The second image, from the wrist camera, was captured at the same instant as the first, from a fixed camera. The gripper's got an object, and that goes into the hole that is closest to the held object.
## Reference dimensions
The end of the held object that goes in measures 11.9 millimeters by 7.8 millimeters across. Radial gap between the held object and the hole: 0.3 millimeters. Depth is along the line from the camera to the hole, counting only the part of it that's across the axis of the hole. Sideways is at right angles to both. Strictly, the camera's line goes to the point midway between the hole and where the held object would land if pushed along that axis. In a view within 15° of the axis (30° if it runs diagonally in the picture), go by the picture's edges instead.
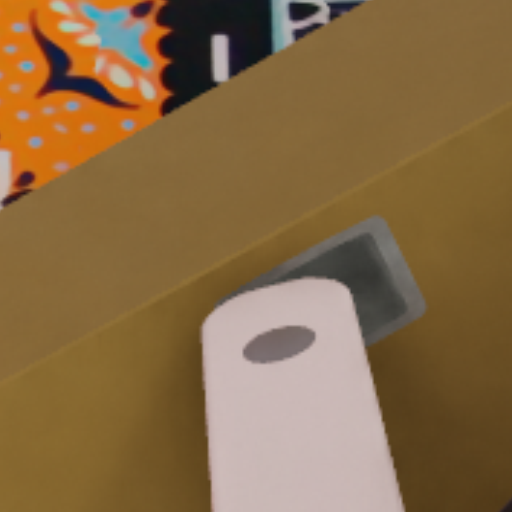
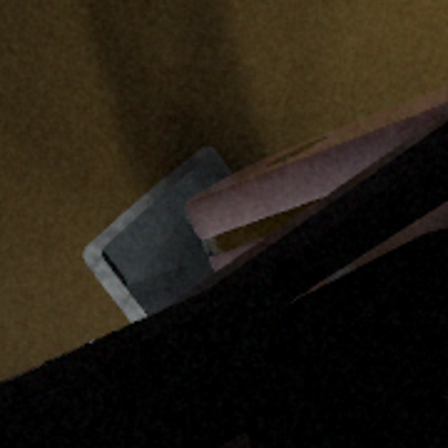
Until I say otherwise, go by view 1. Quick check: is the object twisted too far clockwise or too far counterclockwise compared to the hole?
clockwise
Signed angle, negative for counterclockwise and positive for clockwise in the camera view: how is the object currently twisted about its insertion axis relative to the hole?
12°
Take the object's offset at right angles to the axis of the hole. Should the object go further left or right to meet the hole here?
right
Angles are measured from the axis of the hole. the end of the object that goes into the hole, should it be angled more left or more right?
left
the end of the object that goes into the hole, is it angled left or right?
right
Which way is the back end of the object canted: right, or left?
It's canted left.
